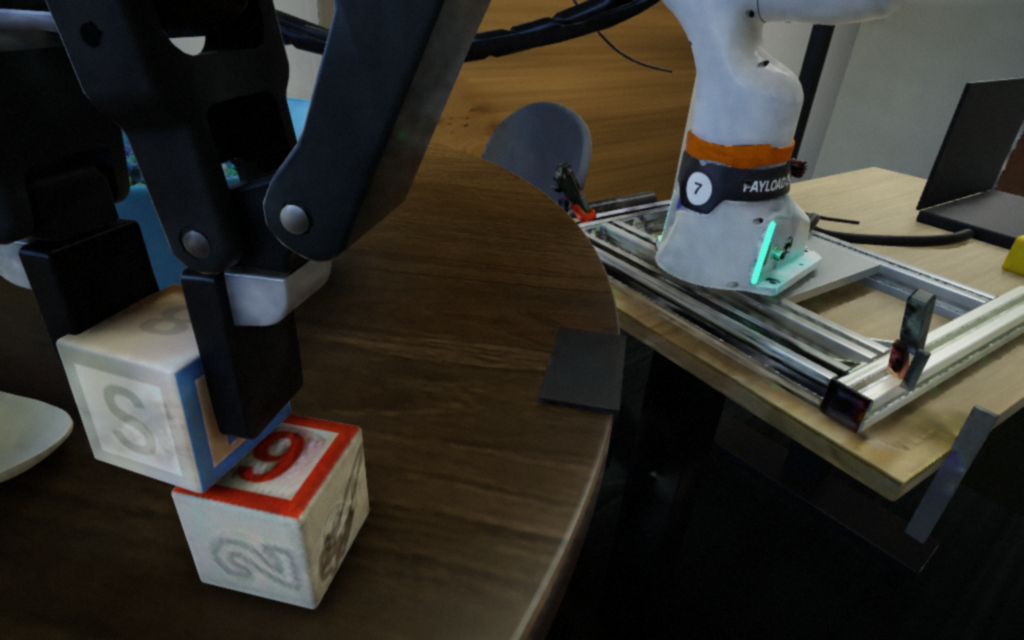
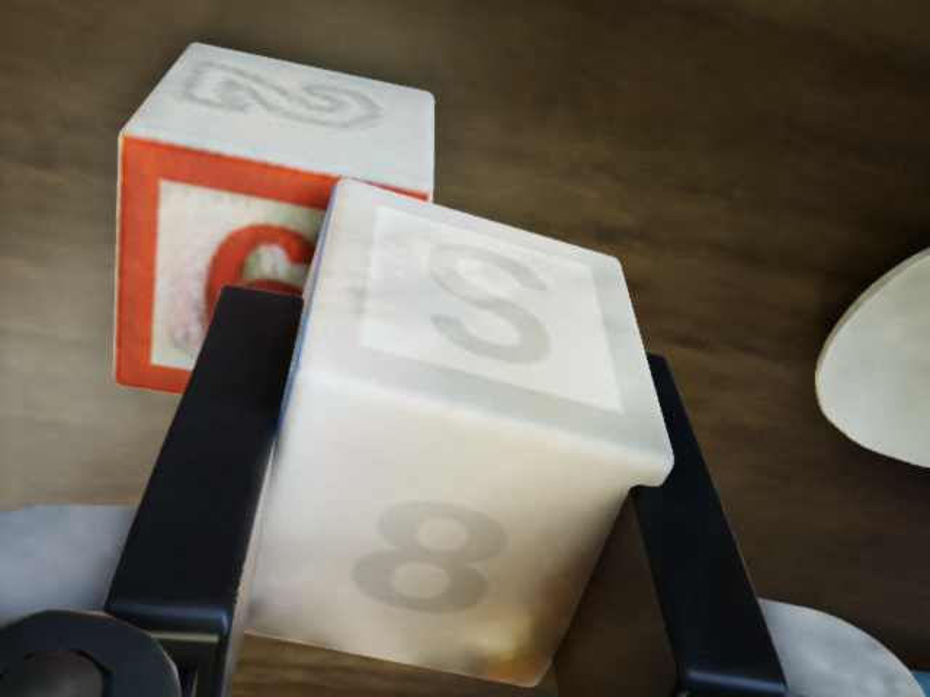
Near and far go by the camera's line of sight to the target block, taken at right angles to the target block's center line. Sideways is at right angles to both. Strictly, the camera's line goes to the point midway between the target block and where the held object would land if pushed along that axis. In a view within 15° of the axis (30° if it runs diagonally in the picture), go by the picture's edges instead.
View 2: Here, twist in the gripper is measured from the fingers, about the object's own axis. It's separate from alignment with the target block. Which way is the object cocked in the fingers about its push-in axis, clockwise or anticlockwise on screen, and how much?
clockwise, 6°

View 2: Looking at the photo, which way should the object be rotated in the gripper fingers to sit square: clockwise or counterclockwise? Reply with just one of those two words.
counterclockwise

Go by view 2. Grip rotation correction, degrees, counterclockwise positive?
+6°

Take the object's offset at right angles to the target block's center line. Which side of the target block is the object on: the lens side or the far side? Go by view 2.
the far side

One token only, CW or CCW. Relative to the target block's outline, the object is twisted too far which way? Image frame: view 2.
CW

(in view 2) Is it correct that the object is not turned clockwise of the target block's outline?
No

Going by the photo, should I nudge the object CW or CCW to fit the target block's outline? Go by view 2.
Nudge it 6° CCW.

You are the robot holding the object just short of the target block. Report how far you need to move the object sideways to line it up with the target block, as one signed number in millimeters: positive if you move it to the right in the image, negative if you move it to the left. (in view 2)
-18 mm

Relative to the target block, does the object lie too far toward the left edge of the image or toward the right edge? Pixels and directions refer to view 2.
It lies too far toward the right edge.

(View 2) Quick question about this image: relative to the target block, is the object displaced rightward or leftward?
It's displaced rightward.
